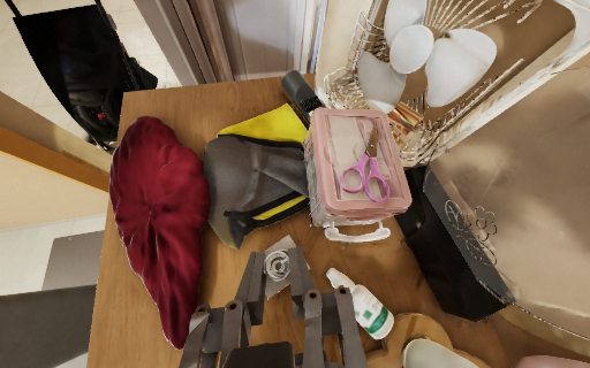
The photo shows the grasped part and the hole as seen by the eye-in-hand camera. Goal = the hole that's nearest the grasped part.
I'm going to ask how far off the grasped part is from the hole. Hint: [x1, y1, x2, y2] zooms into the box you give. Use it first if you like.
[210, 240, 330, 360]
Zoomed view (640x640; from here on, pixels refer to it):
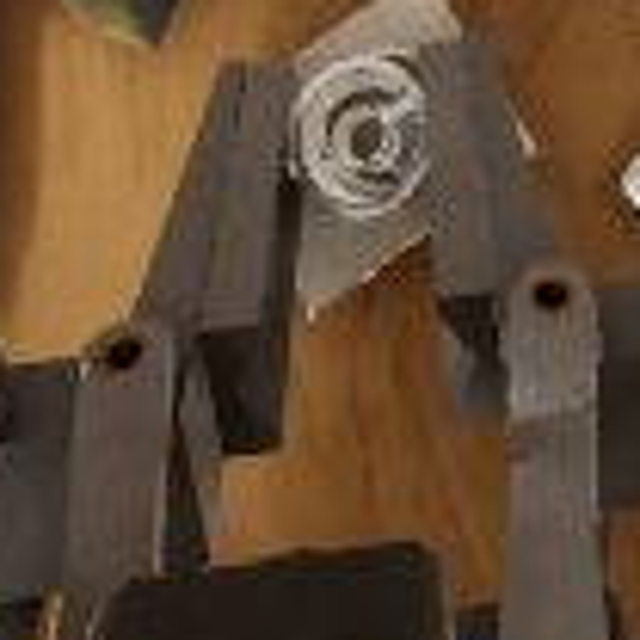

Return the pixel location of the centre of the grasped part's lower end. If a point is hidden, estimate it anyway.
[370, 141]

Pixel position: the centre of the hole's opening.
[384, 118]

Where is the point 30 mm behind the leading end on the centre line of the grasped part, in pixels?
[360, 135]

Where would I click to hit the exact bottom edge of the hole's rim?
[383, 191]

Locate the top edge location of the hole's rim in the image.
[386, 47]

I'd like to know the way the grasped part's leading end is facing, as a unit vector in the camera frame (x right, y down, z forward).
[-0.02, 0.42, 0.91]

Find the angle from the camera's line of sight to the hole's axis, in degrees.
1.2 deg

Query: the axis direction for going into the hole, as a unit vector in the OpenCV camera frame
[-0.04, 0.37, 0.93]

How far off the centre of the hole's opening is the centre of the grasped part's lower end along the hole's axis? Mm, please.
Hard to tell from nearly end-on: roughly 0 to 18 mm. A side view would help.

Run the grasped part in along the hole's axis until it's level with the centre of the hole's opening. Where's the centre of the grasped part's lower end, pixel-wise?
[370, 141]

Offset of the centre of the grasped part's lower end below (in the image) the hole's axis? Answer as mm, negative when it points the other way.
4

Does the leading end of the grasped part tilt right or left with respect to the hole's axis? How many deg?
right, 1.3 deg

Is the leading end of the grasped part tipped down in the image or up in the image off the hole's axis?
down
